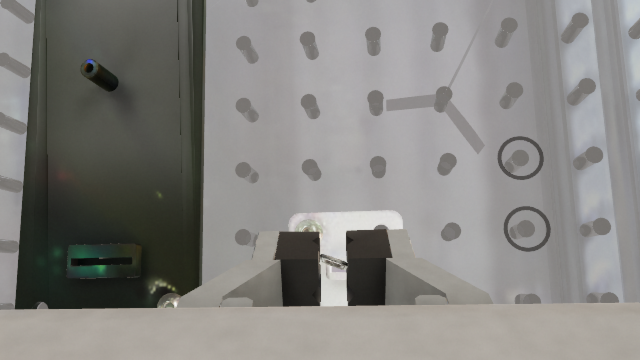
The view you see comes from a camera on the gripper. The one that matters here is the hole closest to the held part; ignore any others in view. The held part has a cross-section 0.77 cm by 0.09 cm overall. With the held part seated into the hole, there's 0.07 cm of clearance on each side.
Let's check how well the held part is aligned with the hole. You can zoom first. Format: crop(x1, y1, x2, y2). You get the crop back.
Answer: crop(290, 210, 390, 310)
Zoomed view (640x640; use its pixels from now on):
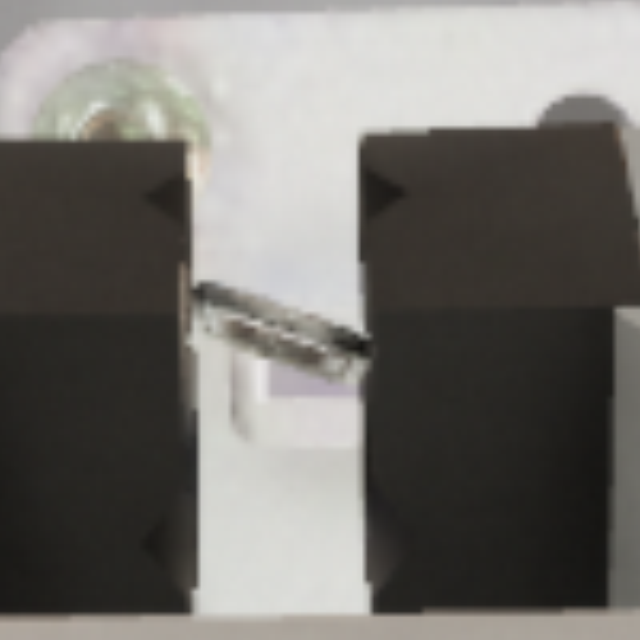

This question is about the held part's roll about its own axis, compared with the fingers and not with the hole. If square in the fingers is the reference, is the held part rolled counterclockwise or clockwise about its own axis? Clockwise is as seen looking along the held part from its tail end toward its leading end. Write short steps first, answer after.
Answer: Across its leading end, its midline runs from (212, 328) to (338, 374)
Square in the fingers, that would run from (208, 352) to (342, 350)
So it's rolled about 21° clockwise
So: clockwise

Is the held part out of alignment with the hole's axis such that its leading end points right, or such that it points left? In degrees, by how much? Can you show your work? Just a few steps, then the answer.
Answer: Leading end at (275, 351)
30 mm back along its center line: (272, 318)
If it were straight, that would be at (195, 329)
The difference has a component of 77.6 px right
At about 28.3 px/mm, that's 77.6 / 28.3 = 2.7 mm
Its tail end leans asin(2.7 / 30) = 5° that way, so its leading end points left
So: 5° left

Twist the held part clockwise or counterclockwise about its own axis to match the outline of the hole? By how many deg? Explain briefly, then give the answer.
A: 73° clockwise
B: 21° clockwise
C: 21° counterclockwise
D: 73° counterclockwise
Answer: Across its leading end, its midline runs from (212, 328) to (338, 374)
Matched to the hole, that would run from (208, 353) to (342, 350)
So it's rolled about 21° clockwise
So: C
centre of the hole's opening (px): (347, 376)
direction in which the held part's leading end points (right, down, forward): [0.03, 0.18, 0.98]

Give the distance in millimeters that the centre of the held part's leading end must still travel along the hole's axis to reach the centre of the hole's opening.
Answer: Hard to tell from nearly end-on: probably 27 to 47 mm. A side view would settle it.
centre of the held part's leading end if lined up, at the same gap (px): (286, 360)
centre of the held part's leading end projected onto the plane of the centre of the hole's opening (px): (338, 369)
